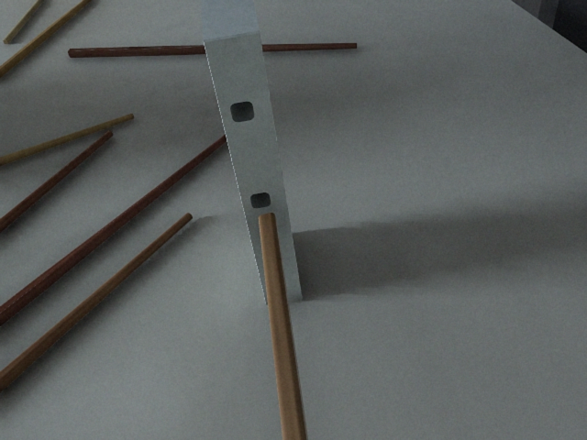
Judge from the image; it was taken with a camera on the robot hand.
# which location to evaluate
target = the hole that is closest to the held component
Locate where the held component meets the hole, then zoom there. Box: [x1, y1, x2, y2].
[210, 180, 310, 280]
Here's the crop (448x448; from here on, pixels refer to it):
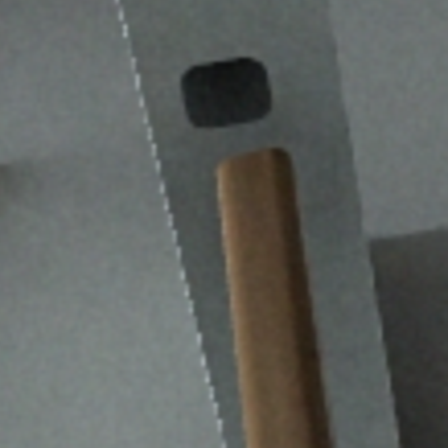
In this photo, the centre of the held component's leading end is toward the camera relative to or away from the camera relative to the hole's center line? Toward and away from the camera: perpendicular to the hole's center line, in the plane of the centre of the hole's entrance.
away
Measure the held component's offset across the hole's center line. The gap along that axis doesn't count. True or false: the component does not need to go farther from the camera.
True
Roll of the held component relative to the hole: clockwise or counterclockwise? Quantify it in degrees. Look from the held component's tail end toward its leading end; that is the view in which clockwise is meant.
counterclockwise, 6°
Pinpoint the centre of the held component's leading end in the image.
[257, 172]
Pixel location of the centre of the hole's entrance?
[226, 93]
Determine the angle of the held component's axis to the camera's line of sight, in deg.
44°
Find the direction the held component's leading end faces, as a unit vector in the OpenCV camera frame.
[-0.12, -0.70, 0.71]
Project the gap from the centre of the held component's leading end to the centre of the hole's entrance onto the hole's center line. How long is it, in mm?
7.1 mm
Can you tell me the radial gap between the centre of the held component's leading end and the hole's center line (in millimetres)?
3.9 mm
